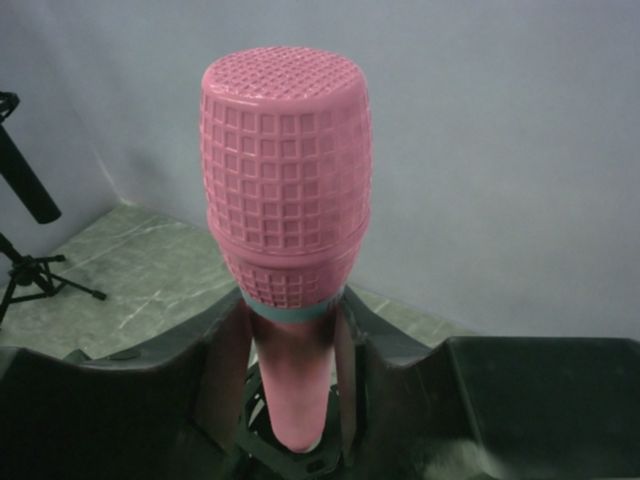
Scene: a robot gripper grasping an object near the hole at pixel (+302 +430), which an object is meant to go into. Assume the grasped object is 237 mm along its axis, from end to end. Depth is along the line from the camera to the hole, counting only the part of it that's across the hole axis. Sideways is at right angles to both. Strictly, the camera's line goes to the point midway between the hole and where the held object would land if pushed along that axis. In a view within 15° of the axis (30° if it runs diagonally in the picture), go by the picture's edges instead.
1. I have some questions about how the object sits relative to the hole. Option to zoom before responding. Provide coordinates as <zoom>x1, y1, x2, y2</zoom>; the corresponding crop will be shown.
<zoom>210, 350, 340, 480</zoom>
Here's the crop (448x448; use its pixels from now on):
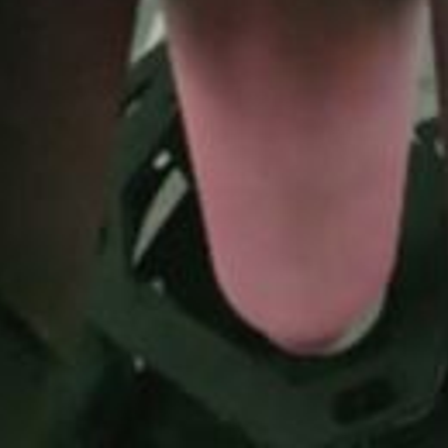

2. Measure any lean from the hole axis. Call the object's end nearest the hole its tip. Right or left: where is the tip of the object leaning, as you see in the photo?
left

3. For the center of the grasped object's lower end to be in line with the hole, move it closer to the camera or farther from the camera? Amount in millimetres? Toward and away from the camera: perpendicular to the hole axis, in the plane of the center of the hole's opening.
Farther, 12.3 mm
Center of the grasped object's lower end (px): (307, 310)
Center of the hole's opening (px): (319, 278)
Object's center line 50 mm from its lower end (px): (303, 209)
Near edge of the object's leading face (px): (326, 353)
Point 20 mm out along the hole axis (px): (305, 245)
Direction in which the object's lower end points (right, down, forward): [-0.03, 0.72, 0.69]
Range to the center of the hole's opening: 30.0 cm
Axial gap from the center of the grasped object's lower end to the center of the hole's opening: 23.5 mm
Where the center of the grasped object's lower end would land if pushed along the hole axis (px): (324, 346)
